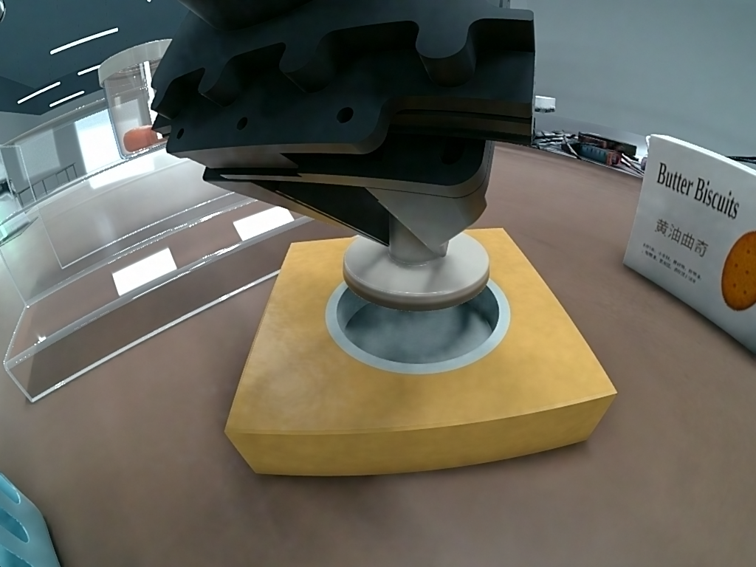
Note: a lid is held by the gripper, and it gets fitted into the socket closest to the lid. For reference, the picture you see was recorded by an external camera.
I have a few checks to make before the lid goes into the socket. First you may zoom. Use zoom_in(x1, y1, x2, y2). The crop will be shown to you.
zoom_in(280, 160, 570, 450)
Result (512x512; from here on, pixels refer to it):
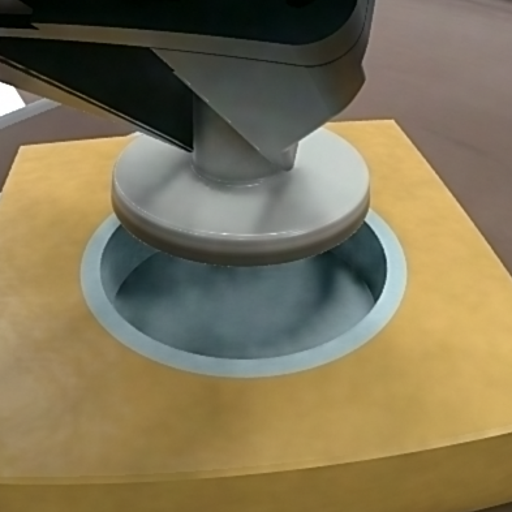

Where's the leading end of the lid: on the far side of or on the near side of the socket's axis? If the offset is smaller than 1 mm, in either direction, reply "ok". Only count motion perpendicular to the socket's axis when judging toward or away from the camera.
Far side

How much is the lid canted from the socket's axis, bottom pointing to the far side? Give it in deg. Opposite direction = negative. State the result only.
0

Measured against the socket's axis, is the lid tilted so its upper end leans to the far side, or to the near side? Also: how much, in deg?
0°

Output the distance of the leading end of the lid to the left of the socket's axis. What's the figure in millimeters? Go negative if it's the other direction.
0.6

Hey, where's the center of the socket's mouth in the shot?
[243, 252]

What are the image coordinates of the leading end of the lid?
[240, 187]

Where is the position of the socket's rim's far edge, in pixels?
[242, 180]

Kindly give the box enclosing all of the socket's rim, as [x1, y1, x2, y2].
[99, 180, 387, 358]

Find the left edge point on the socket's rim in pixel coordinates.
[102, 253]

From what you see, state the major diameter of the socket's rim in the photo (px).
287 px

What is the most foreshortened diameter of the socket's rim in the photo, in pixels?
178 px

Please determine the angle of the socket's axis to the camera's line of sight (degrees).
53°

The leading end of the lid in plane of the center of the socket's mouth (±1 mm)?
No

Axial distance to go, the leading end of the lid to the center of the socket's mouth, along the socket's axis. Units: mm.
7.9 mm

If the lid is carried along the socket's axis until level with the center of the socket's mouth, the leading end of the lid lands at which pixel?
[241, 214]

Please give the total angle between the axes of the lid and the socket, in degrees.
1°
